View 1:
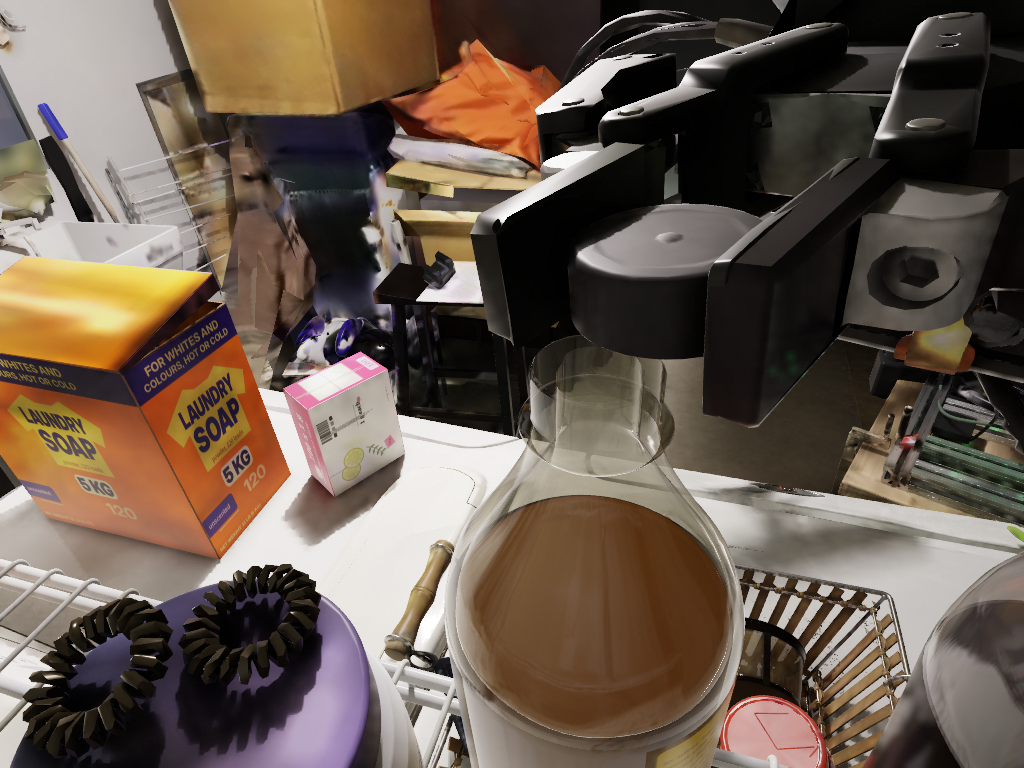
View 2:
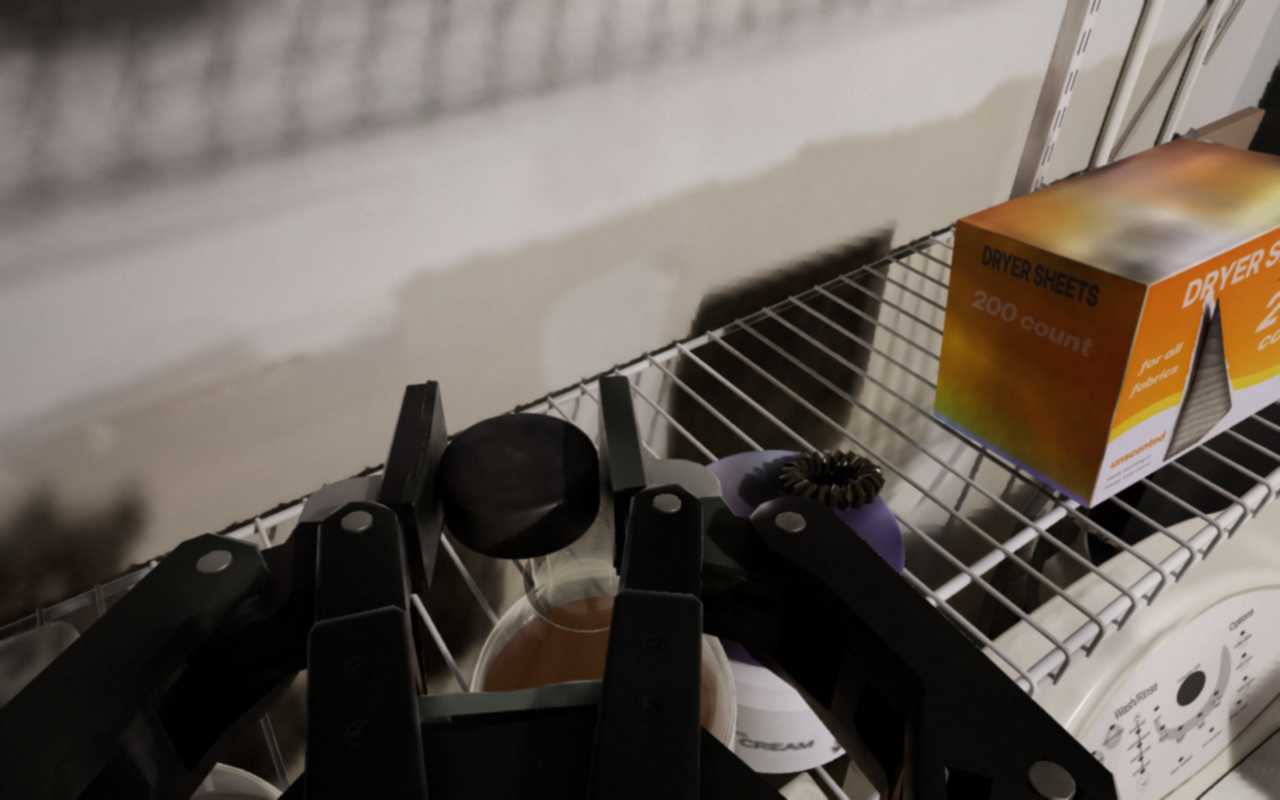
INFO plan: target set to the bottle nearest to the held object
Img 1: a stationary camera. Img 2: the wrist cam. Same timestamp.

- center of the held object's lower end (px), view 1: [668, 307]
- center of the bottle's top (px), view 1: [596, 364]
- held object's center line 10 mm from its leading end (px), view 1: [669, 247]
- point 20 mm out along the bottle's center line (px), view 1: [598, 259]
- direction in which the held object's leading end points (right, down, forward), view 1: [0.14, 0.82, 0.56]
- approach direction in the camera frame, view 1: [0.06, 0.83, 0.56]
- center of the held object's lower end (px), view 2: [522, 502]
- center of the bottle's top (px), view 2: [586, 535]
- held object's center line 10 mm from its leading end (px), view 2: [519, 463]
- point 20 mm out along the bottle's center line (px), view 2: [580, 466]
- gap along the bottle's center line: 14.0 mm
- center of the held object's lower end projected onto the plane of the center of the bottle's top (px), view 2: [530, 549]
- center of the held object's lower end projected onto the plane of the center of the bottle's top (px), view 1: [661, 382]
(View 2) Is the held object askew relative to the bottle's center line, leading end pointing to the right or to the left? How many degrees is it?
left, 3.1°
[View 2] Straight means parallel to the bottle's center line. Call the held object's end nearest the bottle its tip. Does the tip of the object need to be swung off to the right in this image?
Yes.
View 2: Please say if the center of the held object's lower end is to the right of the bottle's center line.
no
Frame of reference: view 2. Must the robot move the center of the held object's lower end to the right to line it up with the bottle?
yes
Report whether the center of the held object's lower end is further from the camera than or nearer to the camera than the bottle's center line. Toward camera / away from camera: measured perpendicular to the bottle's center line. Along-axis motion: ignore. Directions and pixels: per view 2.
nearer
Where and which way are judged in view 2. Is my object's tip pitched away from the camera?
No.
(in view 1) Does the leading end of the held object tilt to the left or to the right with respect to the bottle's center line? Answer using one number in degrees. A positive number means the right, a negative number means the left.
4.2
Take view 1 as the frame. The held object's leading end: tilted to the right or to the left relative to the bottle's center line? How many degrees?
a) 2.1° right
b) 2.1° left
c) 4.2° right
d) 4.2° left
c
